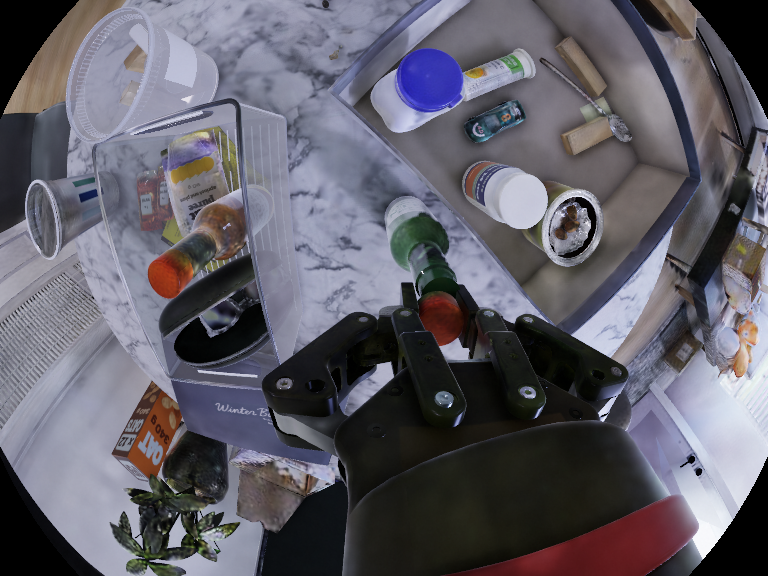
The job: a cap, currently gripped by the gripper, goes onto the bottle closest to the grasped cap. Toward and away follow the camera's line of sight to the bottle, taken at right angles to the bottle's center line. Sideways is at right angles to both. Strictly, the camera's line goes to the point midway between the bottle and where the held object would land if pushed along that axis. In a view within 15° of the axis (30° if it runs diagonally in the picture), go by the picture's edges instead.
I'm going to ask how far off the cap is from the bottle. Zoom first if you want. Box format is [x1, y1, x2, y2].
[380, 240, 480, 340]
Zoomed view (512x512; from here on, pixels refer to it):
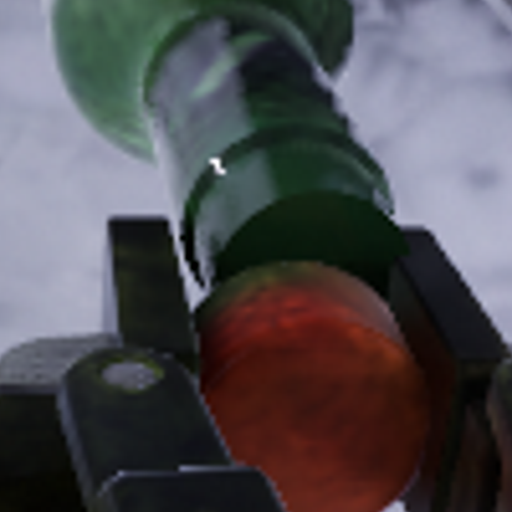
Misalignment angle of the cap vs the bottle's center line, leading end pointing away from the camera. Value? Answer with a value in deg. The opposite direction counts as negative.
5
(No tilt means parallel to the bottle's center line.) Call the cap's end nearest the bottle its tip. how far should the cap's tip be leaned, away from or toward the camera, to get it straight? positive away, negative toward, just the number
-5°
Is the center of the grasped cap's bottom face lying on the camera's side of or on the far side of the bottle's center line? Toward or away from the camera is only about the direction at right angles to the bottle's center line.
far side
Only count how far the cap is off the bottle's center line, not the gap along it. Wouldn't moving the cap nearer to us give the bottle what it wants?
Yes
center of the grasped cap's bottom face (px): [284, 369]
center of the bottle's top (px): [313, 284]
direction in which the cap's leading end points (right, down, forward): [-0.01, -0.40, 0.92]
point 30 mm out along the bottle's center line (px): [379, 447]
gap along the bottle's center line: 5.8 mm
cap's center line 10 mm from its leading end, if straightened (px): [303, 423]
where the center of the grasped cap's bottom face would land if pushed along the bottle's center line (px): [275, 341]
